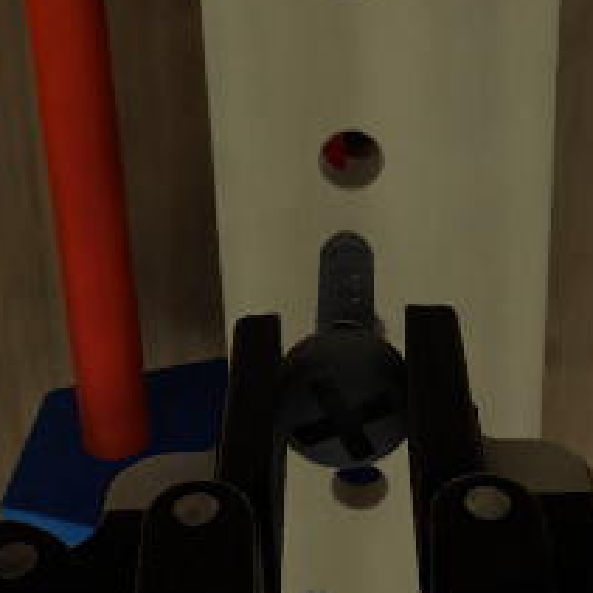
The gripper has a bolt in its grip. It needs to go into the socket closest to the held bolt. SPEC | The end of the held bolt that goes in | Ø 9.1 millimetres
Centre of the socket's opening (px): (351,160)
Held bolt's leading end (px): (346,244)
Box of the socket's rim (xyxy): [320, 132, 381, 188]
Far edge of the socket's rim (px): (350,188)
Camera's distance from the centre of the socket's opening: 25.9 cm
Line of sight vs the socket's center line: 23°
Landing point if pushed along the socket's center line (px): (349,153)
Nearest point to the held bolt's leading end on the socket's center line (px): (349,252)
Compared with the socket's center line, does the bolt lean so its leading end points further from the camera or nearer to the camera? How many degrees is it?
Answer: Nearer, 3°
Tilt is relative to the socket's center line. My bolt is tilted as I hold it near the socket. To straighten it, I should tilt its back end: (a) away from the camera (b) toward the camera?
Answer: b
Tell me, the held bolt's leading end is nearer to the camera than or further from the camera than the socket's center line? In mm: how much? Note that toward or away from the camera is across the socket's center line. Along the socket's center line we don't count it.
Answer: Nearer, 1.5 mm
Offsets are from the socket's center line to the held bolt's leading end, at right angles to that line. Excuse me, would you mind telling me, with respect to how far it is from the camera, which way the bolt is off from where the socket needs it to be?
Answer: Too near the camera
